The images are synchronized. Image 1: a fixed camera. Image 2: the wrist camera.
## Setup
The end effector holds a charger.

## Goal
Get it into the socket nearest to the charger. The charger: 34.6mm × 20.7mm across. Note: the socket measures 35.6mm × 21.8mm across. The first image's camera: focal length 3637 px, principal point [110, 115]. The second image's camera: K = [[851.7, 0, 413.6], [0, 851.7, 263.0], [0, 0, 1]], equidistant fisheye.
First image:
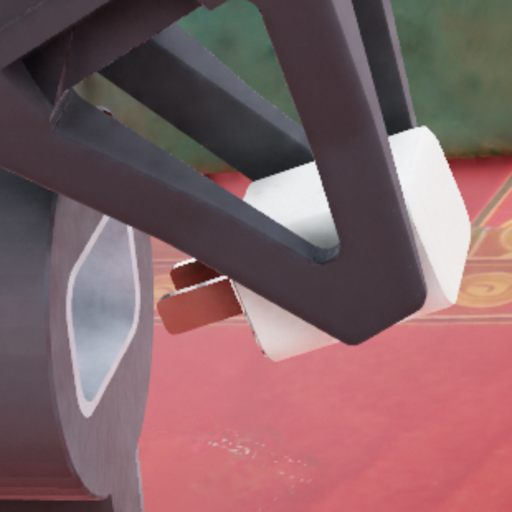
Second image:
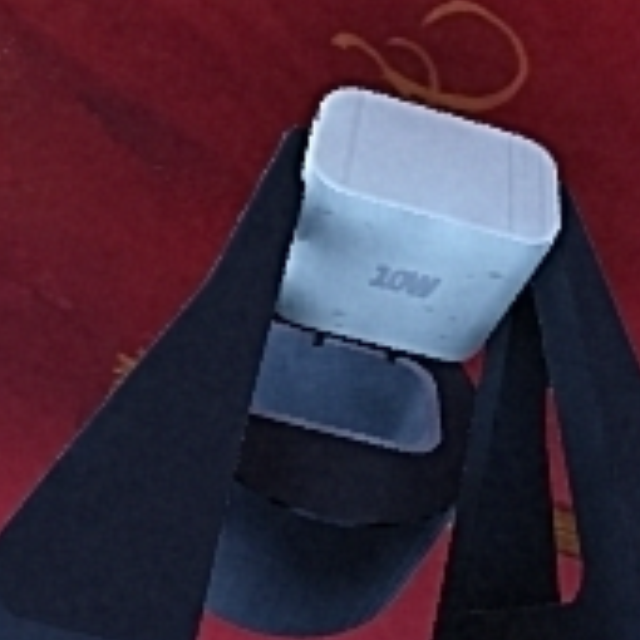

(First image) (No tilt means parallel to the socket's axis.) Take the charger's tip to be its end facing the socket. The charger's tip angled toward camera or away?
away
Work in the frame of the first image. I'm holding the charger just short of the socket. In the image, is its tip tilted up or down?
Down
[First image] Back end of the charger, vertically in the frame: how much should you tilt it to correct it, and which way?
17°, down
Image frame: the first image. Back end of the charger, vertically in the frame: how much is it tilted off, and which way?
17°, up
